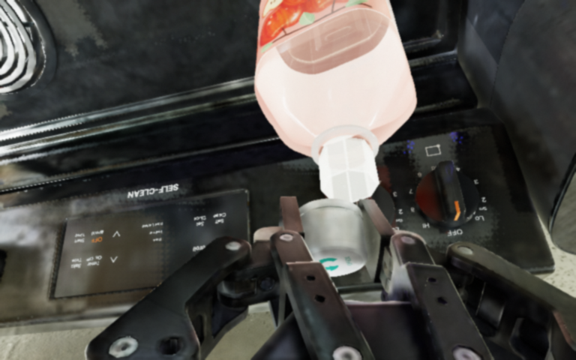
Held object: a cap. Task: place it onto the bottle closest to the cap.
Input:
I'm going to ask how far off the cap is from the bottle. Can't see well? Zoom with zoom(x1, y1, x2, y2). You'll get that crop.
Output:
zoom(240, 110, 430, 300)
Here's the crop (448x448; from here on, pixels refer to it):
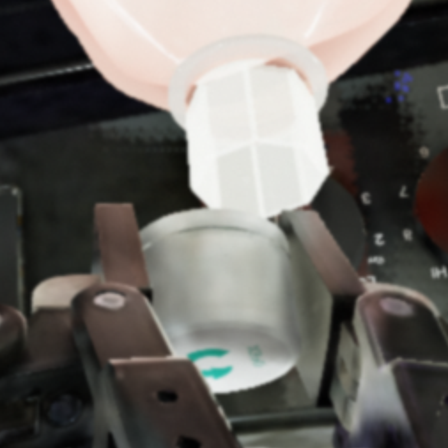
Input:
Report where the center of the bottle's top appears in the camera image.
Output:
(258, 181)
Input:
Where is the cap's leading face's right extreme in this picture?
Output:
(288, 242)
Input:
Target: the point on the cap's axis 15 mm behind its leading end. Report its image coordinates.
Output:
(214, 321)
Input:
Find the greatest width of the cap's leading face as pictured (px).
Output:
161
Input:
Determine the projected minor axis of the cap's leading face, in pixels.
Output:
84
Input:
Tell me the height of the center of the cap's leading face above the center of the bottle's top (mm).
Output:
9.1
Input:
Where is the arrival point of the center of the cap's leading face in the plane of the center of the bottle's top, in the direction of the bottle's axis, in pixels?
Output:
(203, 213)
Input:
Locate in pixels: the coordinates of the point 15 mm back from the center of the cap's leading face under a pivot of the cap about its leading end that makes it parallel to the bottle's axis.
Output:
(213, 320)
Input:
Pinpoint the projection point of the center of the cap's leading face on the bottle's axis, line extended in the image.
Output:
(264, 220)
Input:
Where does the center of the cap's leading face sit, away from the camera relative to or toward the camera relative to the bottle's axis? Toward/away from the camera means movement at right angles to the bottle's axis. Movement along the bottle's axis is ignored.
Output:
Away
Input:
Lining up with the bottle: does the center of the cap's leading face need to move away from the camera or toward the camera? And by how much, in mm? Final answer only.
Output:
8.8 mm toward
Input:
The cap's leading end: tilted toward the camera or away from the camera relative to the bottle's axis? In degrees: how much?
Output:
1° toward
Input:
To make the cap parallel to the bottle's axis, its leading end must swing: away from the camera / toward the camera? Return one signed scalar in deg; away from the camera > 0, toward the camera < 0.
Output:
1
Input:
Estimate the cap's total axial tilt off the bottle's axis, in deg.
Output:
1
